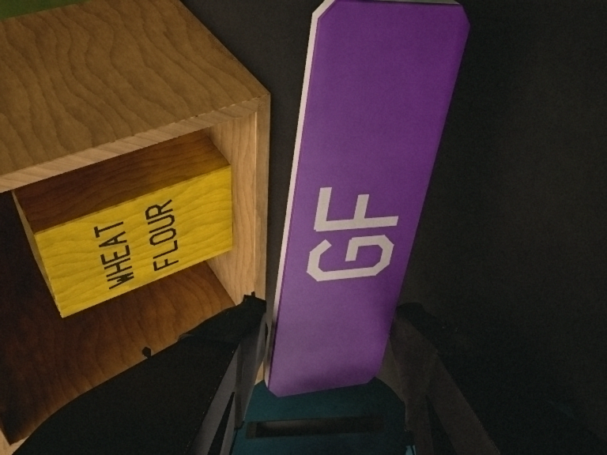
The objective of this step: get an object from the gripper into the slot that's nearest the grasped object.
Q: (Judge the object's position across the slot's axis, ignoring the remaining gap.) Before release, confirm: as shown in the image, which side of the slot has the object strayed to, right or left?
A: Right
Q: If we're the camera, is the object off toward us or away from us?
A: away from us
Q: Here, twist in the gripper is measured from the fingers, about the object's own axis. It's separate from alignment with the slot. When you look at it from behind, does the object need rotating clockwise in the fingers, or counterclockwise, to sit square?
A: clockwise
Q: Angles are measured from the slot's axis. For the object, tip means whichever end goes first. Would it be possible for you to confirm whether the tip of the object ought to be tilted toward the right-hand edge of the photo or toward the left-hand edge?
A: It ought to be tilted toward the right-hand edge.
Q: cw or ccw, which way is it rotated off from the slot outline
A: ccw
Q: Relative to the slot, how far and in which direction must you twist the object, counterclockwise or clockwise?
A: Twist it 20.3° clockwise.
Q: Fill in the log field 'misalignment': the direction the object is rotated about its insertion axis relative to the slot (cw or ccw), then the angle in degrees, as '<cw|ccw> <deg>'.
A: ccw 20.3
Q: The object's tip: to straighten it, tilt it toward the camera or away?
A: Toward, by 4.1°.
